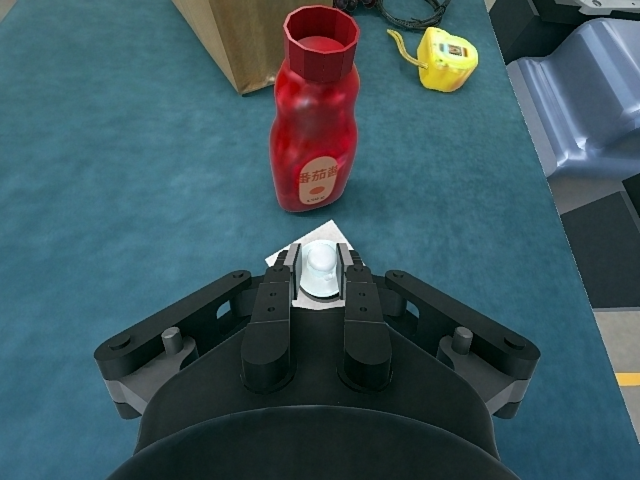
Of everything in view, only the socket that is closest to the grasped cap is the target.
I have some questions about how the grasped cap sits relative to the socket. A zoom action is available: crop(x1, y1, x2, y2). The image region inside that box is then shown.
crop(270, 210, 390, 330)
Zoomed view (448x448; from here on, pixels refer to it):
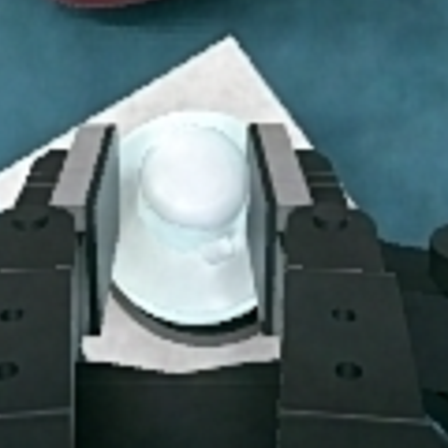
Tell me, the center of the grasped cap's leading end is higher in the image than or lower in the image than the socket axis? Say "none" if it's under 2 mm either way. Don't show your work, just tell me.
none
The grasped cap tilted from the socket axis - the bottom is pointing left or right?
Right
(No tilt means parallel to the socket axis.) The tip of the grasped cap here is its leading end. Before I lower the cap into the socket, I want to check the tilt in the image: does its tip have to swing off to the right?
No
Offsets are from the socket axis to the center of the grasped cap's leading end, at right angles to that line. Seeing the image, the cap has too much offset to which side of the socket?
The left
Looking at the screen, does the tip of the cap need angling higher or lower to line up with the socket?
Higher
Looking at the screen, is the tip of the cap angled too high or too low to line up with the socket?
Too low
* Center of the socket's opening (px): (205, 232)
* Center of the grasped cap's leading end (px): (196, 225)
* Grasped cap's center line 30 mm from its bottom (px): (194, 182)
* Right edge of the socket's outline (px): (303, 234)
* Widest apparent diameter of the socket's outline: 201 px
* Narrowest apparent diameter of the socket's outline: 195 px
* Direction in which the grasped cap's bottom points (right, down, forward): [0.03, 0.38, 0.92]
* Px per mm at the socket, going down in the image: 4.5
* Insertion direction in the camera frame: [-0.08, 0.33, 0.94]
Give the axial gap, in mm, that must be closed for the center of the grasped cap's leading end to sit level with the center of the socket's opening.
Can't tell exactly from nearly end-on: probably 0 to 8 mm. A look from the side would settle it.
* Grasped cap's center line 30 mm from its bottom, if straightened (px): (211, 192)
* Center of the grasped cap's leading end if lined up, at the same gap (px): (207, 228)
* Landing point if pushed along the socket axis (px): (195, 229)
